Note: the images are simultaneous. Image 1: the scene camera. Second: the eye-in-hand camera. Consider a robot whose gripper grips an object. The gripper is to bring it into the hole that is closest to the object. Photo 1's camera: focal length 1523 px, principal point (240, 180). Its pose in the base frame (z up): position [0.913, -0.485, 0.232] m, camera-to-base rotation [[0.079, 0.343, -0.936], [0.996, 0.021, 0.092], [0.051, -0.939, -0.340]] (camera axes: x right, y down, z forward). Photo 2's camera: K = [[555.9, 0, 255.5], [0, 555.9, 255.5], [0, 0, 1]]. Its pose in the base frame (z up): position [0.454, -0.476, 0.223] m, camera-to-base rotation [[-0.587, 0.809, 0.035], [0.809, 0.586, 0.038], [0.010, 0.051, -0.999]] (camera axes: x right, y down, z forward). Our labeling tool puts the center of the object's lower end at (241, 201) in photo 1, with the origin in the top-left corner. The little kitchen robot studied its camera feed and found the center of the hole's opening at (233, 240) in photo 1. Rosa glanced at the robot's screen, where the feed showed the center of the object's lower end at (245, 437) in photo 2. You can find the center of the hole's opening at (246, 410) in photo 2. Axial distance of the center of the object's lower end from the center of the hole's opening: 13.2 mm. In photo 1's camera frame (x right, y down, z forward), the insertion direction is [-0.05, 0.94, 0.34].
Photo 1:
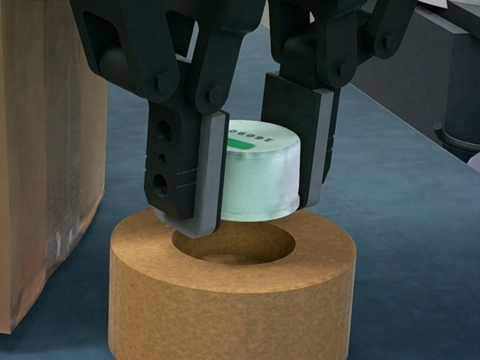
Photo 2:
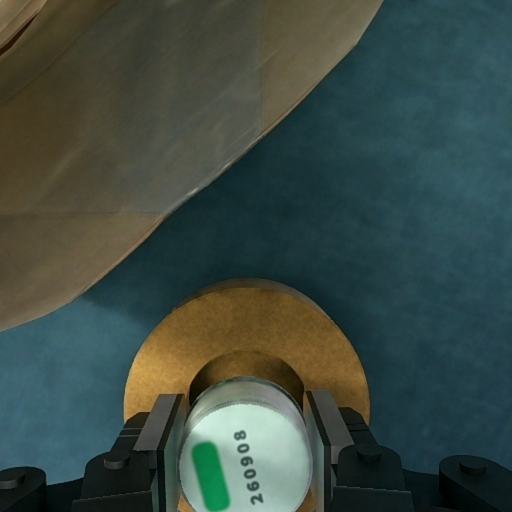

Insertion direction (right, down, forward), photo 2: [-0.01, -0.05, 1.00]
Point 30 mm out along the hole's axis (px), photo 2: (246, 451)
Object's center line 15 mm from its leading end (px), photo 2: (244, 459)
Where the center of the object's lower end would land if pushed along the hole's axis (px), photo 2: (245, 420)
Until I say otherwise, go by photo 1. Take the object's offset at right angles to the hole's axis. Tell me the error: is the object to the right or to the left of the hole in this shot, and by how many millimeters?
To the right, 1.6 millimeters
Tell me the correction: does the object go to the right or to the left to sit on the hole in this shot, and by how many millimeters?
To the left, 1.6 millimeters
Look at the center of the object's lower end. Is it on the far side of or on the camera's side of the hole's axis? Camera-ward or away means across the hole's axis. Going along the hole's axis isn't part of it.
Camera's side
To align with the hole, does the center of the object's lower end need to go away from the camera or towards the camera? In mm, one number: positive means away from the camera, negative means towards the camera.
+2.4
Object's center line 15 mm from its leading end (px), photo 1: (243, 152)
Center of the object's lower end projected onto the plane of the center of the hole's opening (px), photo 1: (238, 243)
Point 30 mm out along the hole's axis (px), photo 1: (238, 144)
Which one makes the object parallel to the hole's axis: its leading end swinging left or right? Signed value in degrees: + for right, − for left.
0
